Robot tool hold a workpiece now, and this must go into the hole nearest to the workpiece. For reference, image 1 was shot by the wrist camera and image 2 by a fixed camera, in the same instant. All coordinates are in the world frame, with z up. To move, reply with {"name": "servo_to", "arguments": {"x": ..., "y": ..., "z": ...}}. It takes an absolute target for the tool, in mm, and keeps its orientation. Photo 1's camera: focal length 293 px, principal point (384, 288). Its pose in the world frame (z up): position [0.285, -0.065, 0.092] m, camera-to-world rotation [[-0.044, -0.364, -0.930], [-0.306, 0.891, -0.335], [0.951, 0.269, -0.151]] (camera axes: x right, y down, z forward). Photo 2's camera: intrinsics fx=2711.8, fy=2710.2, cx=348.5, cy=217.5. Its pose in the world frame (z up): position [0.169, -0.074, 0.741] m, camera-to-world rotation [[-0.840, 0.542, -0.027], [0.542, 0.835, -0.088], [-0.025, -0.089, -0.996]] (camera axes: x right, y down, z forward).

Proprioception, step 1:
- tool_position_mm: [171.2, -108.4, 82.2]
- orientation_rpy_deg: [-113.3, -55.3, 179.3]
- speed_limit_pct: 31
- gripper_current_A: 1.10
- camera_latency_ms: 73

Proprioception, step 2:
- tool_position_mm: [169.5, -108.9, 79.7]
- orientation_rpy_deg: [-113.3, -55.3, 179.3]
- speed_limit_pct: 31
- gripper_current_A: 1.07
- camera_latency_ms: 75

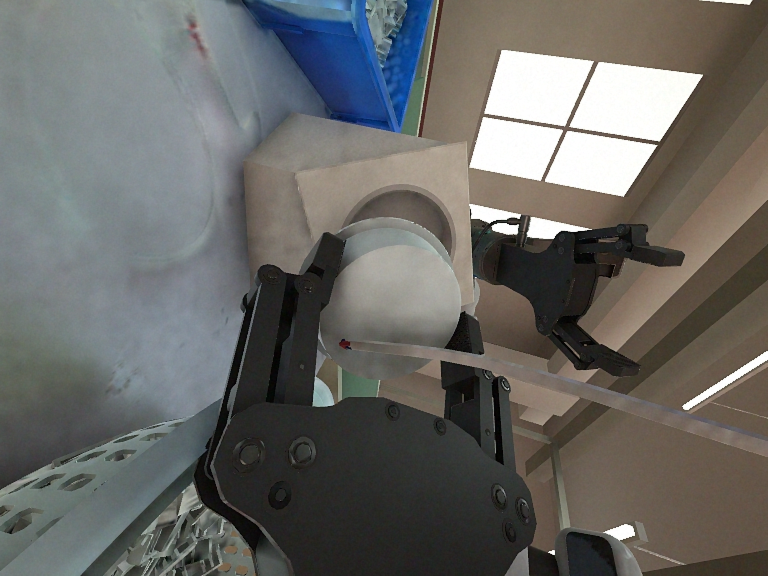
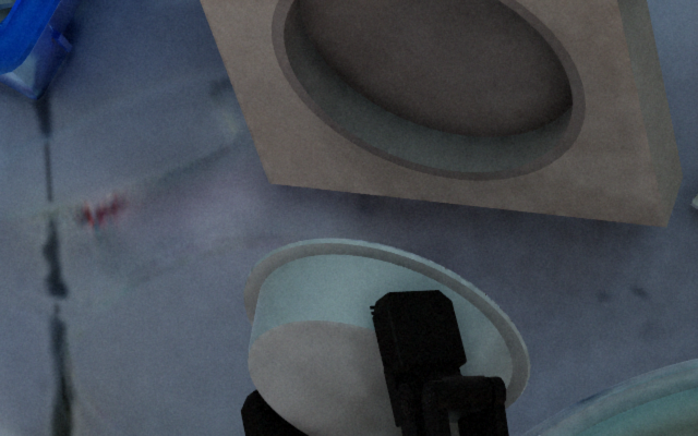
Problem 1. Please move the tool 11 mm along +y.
{"name": "servo_to", "arguments": {"x": 169.5, "y": -97.9, "z": 79.7}}

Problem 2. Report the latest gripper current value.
1.07 A
